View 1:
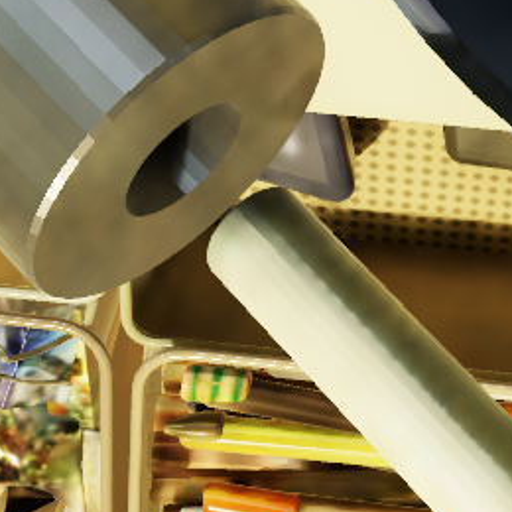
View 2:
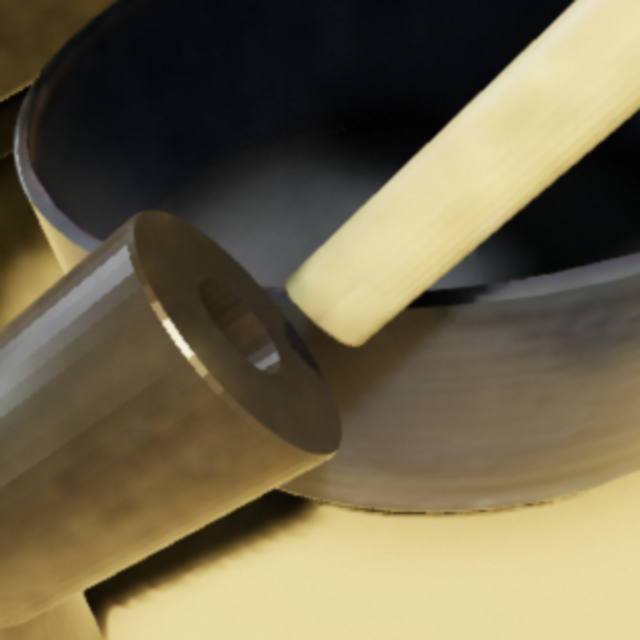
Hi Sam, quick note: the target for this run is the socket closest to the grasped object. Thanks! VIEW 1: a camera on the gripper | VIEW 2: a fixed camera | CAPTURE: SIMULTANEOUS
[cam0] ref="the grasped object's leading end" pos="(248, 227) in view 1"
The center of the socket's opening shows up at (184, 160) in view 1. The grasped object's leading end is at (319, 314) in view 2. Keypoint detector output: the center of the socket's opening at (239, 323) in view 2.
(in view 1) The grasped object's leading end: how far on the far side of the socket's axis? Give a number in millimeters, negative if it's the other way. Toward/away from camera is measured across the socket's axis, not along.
+3.3
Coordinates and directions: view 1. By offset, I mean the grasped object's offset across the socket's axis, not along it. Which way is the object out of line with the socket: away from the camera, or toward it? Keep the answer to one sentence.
It is out of line away from the camera.
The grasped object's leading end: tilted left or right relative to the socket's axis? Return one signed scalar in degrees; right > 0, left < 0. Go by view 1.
+1
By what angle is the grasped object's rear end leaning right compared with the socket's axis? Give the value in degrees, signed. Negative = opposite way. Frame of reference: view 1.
-1
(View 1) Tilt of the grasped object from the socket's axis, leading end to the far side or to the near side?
Far side
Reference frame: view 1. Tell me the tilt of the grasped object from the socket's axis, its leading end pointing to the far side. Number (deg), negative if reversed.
+9
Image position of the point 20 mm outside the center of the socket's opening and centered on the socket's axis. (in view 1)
(375, 356)
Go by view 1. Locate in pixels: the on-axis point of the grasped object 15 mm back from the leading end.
(381, 367)
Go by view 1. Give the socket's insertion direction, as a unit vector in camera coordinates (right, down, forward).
[-0.68, -0.66, 0.31]
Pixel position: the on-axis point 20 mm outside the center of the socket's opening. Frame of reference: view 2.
(452, 176)
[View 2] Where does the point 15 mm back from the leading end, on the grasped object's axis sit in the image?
(468, 180)
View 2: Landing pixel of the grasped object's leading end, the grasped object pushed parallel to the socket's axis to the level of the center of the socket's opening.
(263, 351)
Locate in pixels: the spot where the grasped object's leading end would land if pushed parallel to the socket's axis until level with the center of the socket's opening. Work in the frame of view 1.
(195, 172)
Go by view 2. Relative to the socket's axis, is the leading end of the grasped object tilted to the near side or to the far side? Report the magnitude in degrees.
2° to the far side
